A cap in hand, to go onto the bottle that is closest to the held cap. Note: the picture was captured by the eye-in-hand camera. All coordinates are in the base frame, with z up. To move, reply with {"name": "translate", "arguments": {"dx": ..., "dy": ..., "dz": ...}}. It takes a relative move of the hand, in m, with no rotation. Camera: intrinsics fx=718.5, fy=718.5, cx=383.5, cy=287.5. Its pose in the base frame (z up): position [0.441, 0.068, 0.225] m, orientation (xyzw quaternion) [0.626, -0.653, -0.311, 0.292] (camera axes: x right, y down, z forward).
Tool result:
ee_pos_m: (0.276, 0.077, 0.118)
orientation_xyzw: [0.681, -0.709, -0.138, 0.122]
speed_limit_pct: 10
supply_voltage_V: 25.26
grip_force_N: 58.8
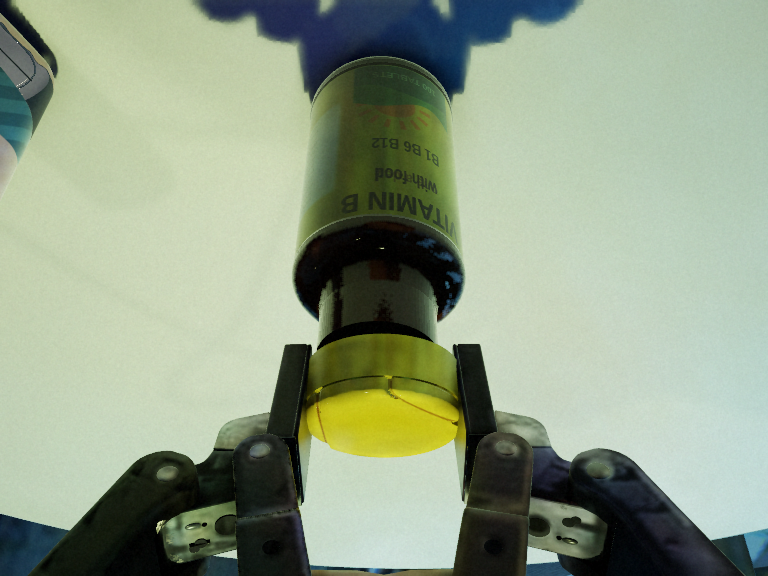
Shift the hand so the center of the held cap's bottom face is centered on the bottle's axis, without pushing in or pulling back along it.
{"name": "translate", "arguments": {"dx": 0.001, "dy": 0.001, "dz": 0.000}}
